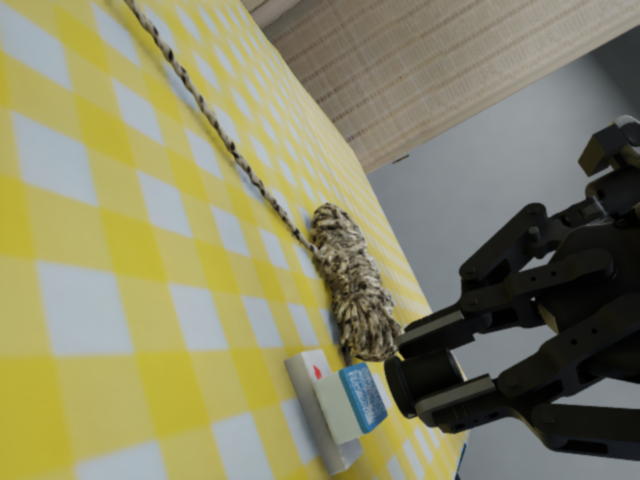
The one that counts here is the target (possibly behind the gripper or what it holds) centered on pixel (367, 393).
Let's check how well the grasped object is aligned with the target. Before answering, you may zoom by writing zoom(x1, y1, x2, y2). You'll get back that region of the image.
zoom(330, 310, 500, 480)
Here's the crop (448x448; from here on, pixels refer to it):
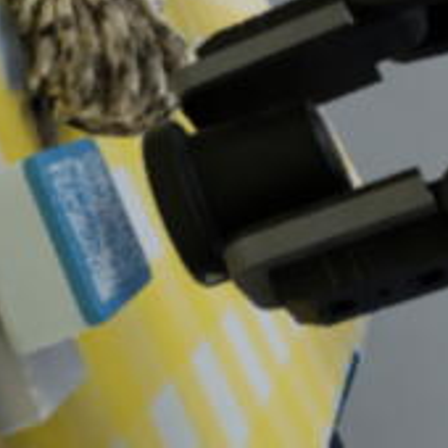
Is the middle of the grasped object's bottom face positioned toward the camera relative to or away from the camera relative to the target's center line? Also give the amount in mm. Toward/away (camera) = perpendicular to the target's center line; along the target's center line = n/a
Away, 6 mm
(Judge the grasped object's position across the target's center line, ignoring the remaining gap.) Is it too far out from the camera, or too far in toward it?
Too far out from the camera, 6 mm.
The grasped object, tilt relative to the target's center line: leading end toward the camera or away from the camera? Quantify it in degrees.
Toward, 1°
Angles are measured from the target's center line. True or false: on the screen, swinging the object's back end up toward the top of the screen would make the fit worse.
False
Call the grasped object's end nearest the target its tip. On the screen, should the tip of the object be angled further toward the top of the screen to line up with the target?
No
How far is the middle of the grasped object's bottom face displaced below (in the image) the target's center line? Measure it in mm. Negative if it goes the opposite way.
+3
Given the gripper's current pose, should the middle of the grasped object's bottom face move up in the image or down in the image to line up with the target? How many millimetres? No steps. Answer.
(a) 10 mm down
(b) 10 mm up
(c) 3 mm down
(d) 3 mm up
d
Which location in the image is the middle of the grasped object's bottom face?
x=174, y=208
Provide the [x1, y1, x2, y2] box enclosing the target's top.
[34, 133, 156, 326]
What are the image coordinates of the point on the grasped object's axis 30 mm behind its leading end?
x=319, y=153
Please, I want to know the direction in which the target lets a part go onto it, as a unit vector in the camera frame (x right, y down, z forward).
[-0.86, 0.46, 0.24]
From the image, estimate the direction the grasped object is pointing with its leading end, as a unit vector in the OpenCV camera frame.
[-0.88, 0.42, 0.23]
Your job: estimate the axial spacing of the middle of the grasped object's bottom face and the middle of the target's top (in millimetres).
13 mm
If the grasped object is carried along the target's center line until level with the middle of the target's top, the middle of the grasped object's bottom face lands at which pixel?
x=113, y=233
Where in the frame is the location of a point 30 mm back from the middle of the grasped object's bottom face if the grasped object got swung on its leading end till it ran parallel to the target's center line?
x=316, y=148
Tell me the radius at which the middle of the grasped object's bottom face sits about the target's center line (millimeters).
6 mm
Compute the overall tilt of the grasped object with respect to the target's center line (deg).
2°
